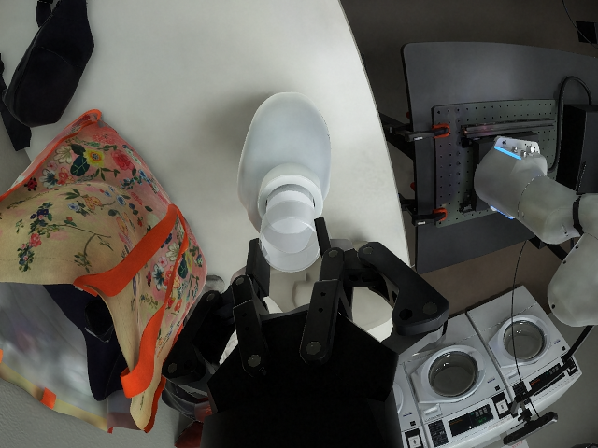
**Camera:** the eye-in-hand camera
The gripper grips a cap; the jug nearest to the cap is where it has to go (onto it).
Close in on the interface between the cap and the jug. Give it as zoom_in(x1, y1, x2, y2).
zoom_in(250, 150, 370, 270)
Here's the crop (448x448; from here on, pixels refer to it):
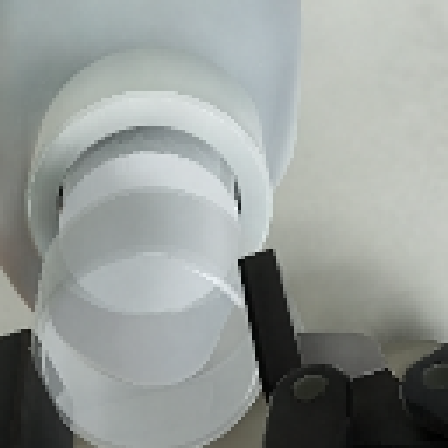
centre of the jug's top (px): (149, 235)
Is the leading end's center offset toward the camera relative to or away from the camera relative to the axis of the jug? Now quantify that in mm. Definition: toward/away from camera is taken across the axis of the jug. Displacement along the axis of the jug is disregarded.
toward, 0.1 mm
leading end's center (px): (152, 292)
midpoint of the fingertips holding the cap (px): (151, 329)
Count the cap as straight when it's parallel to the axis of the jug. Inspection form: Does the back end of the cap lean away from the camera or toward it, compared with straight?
The back end leans 3° toward the camera.
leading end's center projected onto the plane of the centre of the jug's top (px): (150, 235)
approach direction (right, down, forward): [-0.05, -0.51, 0.86]
